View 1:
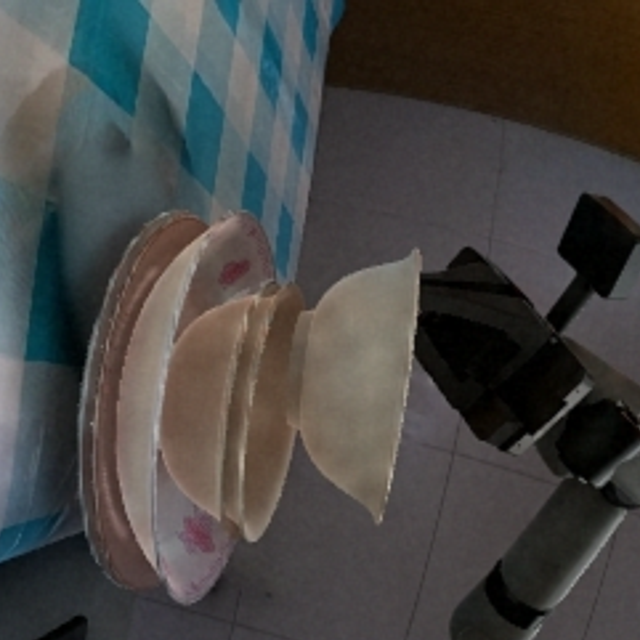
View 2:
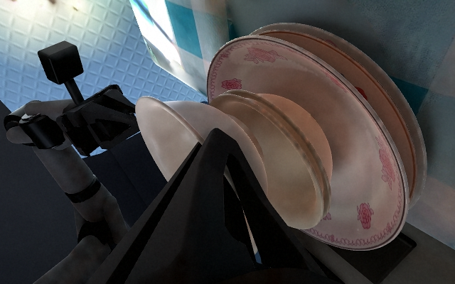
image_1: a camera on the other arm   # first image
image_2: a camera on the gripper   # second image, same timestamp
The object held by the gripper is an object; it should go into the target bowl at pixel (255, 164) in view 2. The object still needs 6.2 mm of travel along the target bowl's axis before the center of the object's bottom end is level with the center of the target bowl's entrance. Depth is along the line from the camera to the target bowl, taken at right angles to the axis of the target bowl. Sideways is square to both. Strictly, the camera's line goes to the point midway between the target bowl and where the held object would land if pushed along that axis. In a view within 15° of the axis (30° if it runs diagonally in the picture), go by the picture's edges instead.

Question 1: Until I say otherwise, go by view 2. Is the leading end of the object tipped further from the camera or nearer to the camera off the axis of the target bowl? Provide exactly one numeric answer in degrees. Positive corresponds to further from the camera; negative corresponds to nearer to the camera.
3.3
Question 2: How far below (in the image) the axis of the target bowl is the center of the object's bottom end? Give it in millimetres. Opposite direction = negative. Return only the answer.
-18.9
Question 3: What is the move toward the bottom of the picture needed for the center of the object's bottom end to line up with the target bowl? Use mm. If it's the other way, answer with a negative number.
18.9
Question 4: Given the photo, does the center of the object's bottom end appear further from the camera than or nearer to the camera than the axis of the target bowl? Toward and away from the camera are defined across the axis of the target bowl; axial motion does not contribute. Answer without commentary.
Nearer
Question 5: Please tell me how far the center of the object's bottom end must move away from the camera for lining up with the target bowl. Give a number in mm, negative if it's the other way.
10.9
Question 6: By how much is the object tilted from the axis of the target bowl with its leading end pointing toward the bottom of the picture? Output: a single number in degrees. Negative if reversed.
-0.9
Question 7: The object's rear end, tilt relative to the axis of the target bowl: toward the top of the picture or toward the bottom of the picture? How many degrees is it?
Down, 0.9 degrees
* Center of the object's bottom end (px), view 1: (296, 368)
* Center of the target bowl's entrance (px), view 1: (278, 412)
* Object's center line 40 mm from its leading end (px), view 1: (393, 385)
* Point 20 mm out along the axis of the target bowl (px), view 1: (323, 421)
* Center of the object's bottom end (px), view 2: (238, 144)
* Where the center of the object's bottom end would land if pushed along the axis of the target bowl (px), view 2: (244, 139)
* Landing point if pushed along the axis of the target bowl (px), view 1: (281, 365)
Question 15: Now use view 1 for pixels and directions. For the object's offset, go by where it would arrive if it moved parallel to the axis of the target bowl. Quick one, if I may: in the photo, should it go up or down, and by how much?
Down, 19.9 mm
